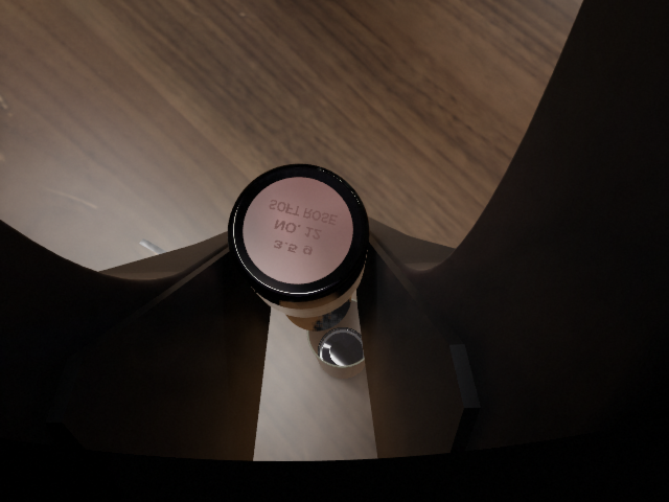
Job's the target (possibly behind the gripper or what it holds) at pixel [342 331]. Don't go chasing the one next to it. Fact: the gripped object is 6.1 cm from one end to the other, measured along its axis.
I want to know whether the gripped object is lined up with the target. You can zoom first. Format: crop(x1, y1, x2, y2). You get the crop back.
crop(190, 180, 390, 380)
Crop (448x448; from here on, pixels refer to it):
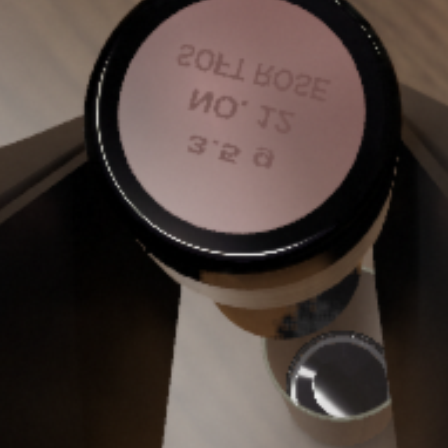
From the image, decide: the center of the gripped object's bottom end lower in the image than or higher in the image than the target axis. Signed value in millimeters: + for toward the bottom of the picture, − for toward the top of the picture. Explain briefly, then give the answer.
Leading end at (282,260), target at (340,340)
Gap along the axis ≈ 28.9 mm
Pushed straight in, it lands at (293,305)
Its miss has a component of 35.3 px toward the top of the picture
Scale that way ≈ 8.33 px/mm
Offset = 35.3 / 8.33 = 4.2 mm
Final answer: -4.2
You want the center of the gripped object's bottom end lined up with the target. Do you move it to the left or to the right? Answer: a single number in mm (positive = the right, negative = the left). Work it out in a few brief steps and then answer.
Leading end at (282,260), target at (340,340)
Gap along the axis ≈ 28.9 mm
Pushed straight in, it lands at (293,305)
Its miss has a component of 47.9 px to the left
Scale that way ≈ 8.35 px/mm
Offset = 47.9 / 8.35 = 5.7 mm
Final answer: 5.7
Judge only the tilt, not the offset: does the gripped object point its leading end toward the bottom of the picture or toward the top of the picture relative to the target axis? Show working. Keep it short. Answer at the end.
Leading end at (282,260)
50 mm back along its center line: (252,151)
If it were straight, that would be at (248,116)
The difference has a component of 34.4 px toward the bottom of the picture
At about 14.78 px/mm, that's 34.4 / 14.78 = 2.3 mm
Its rear end leans asin(2.3 / 50) = 3° that way, so its leading end points toward the top of the picture
Final answer: up
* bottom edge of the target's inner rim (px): (341,416)
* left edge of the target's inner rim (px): (265,340)
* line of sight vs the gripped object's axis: 8°
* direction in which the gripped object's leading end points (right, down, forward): [0.01, 0.21, 0.98]
